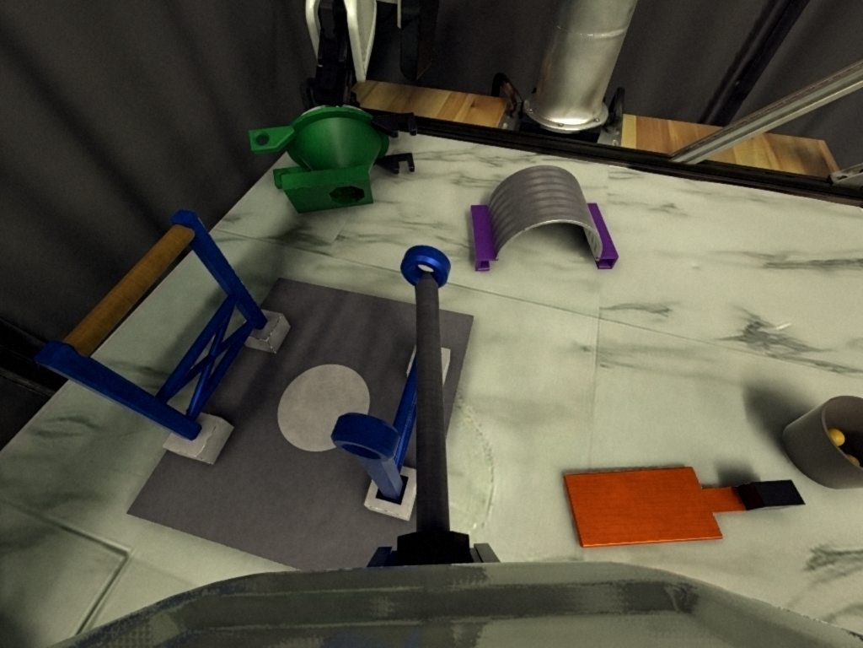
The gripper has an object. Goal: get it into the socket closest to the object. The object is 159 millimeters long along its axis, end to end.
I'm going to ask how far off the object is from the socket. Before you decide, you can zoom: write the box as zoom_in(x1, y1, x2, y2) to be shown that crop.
zoom_in(380, 230, 480, 330)
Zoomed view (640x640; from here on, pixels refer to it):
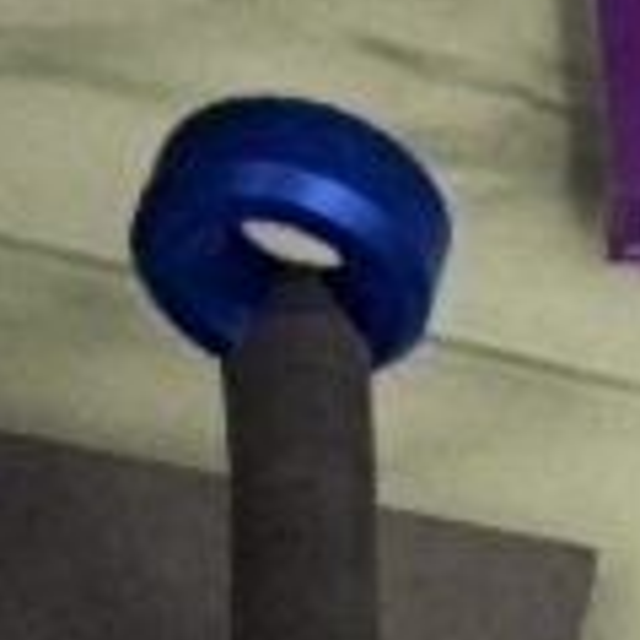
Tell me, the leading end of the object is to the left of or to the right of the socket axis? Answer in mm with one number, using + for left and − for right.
-1.7
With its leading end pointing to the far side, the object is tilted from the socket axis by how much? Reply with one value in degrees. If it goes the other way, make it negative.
6
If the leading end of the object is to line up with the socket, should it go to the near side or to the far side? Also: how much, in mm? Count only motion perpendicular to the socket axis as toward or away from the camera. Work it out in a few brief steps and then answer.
Leading end at x=298, y=280, socket at x=273, y=293
Gap along the axis ≈ 1.7 mm
Pushed straight in, it lands at x=303, y=266
Its miss has a component of 35.2 px to the near side
Scale that way ≈ 7.42 px/mm
Offset = 35.2 / 7.42 = 4.7 mm
Final answer: Far side, 4.7 mm
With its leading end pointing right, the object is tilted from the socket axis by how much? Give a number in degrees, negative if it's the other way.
-15
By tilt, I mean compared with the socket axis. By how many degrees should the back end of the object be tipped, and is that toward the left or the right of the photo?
15°, toward the left.
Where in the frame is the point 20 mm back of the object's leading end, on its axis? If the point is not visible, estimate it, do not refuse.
x=302, y=461
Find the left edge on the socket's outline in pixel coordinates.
x=184, y=261
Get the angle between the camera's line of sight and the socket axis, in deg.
50 degrees
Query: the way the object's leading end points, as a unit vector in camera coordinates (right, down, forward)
[-0.03, -0.81, 0.58]
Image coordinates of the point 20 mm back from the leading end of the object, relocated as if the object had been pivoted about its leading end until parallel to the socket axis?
x=236, y=459
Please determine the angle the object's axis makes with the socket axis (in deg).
16 degrees
